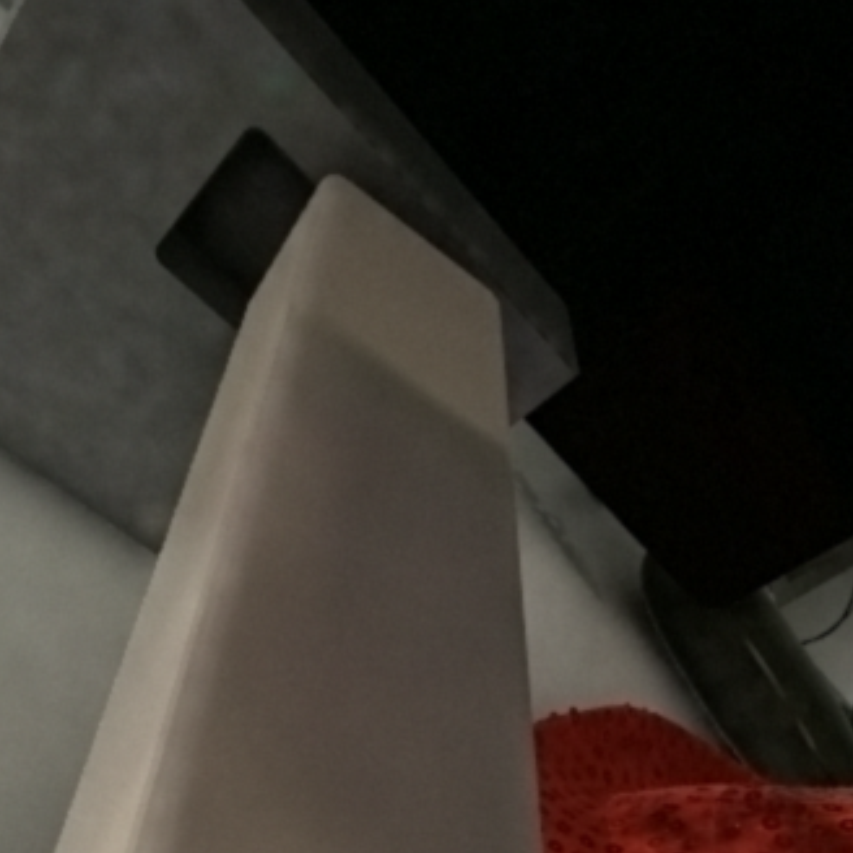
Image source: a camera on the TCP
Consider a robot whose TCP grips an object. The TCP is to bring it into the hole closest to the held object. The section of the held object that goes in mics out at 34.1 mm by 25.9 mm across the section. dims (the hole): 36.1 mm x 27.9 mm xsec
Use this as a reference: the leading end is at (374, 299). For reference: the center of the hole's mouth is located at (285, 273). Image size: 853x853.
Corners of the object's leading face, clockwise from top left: (335, 166), (500, 294), (406, 409), (252, 304)
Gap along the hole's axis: 5.4 mm
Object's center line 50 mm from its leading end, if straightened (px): (350, 478)
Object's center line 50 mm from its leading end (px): (346, 470)
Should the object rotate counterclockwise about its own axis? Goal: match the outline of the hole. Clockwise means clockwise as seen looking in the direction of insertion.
No
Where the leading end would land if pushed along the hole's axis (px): (376, 285)
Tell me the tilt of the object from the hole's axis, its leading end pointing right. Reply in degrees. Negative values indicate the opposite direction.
+0.9
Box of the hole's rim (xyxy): [150, 119, 418, 396]
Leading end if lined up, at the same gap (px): (280, 288)
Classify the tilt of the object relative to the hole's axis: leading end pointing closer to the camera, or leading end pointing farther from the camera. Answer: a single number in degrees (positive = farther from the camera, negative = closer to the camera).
+1.1
